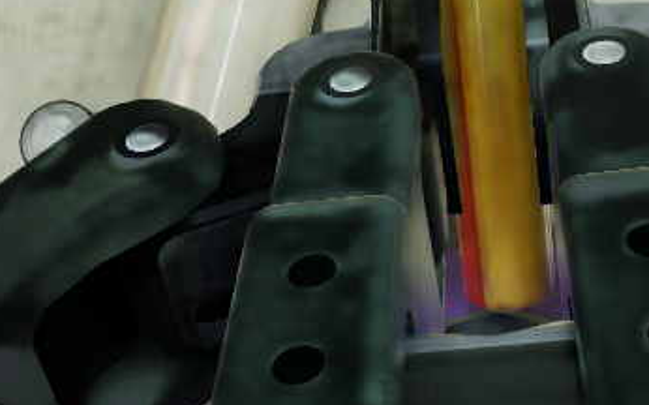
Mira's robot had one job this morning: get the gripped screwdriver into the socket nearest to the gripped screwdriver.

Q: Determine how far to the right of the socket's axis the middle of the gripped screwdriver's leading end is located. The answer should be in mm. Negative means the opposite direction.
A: 3
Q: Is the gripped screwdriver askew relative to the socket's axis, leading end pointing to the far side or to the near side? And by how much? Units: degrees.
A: near side, 7°
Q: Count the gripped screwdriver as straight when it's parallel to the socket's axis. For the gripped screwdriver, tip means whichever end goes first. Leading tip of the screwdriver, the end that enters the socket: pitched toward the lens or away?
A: Toward the lens
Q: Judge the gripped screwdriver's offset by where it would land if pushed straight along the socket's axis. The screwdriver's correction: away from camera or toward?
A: Toward the camera.
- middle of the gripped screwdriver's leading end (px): (511, 297)
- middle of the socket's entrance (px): (491, 342)
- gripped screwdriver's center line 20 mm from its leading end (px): (496, 146)
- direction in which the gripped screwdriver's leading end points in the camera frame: [0.09, 0.97, 0.22]
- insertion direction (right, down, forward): [0.08, 0.94, 0.34]
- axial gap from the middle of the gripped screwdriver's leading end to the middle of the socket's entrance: 4 mm
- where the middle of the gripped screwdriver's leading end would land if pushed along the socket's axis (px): (513, 321)
